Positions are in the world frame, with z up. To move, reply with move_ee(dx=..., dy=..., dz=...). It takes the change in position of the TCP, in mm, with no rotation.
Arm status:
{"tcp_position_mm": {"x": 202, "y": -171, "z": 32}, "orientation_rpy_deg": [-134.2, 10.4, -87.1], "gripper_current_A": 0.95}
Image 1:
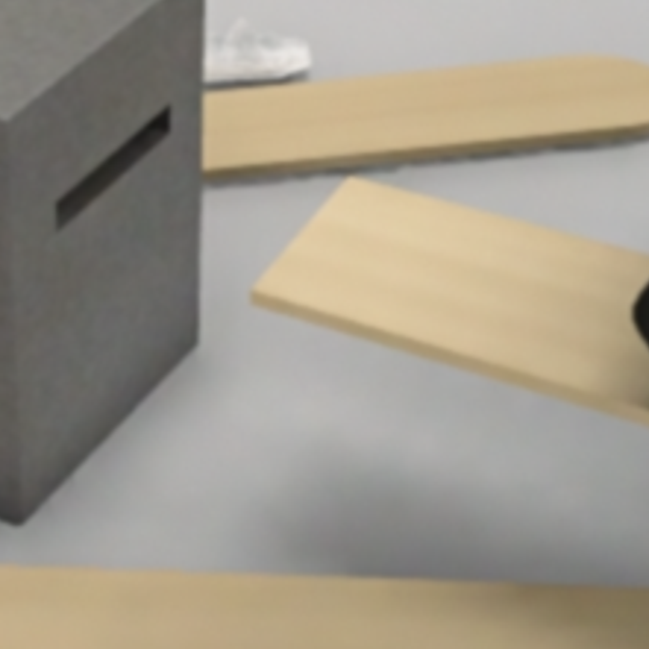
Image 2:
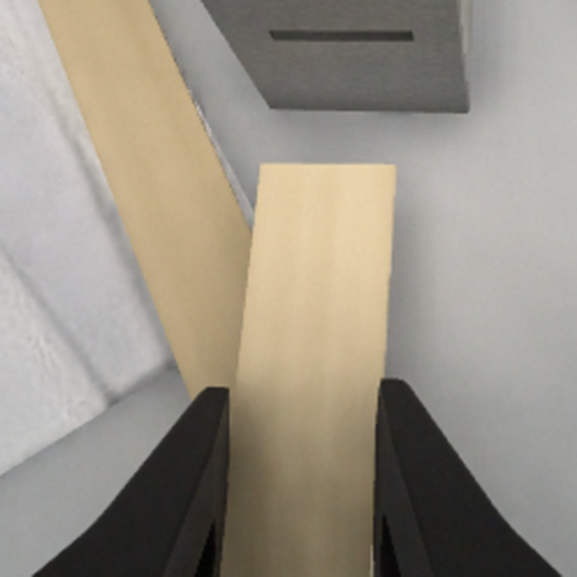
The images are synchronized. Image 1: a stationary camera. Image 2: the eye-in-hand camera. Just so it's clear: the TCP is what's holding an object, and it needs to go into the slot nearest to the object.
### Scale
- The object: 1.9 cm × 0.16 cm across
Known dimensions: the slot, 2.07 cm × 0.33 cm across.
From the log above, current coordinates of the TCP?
{"x": 202, "y": -171, "z": 32}
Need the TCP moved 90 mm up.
move_ee(dx=0, dy=0, dz=90)
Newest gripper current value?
0.95 A
